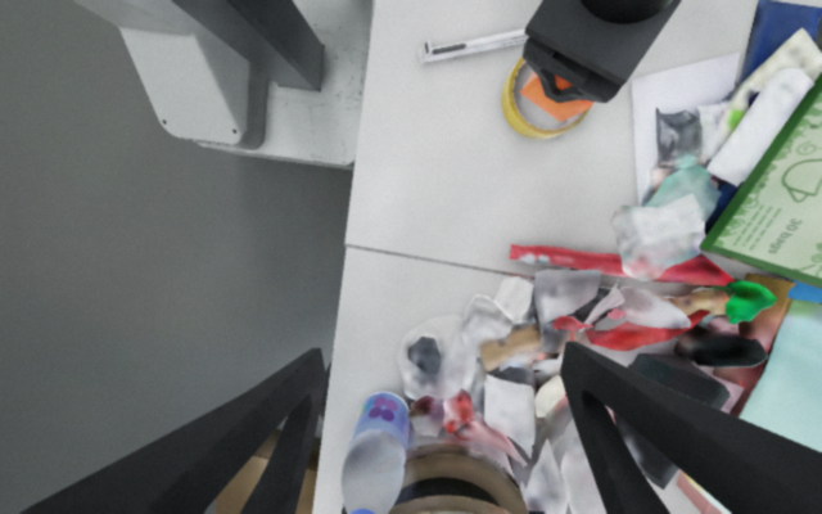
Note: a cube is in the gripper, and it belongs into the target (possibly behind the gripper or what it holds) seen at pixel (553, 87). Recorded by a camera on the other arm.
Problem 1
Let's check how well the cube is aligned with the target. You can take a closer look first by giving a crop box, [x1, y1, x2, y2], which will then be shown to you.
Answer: [480, 20, 650, 190]
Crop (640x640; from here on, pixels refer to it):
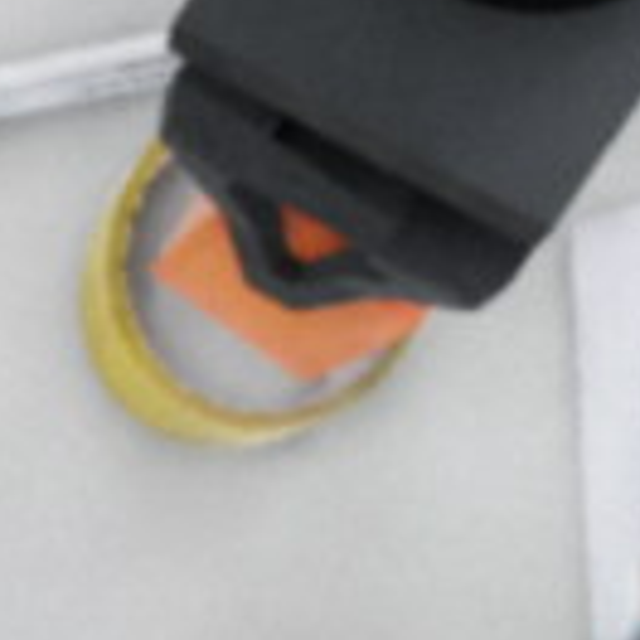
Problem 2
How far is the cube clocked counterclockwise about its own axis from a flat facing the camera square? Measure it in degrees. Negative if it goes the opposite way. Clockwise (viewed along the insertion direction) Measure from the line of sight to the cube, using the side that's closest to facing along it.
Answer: +20
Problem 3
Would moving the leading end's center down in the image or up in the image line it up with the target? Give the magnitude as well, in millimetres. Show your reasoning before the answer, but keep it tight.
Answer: Leading end at (279,249), target at (275,253)
Gap along the axis ≈ 6.4 mm
Pushed straight in, it lands at (270,257)
Its miss has a component of 3.9 px down in the image
Scale that way ≈ 4.18 px/mm
Offset = 3.9 / 4.18 = 0.9 mm
Final answer: up, 0.9 mm
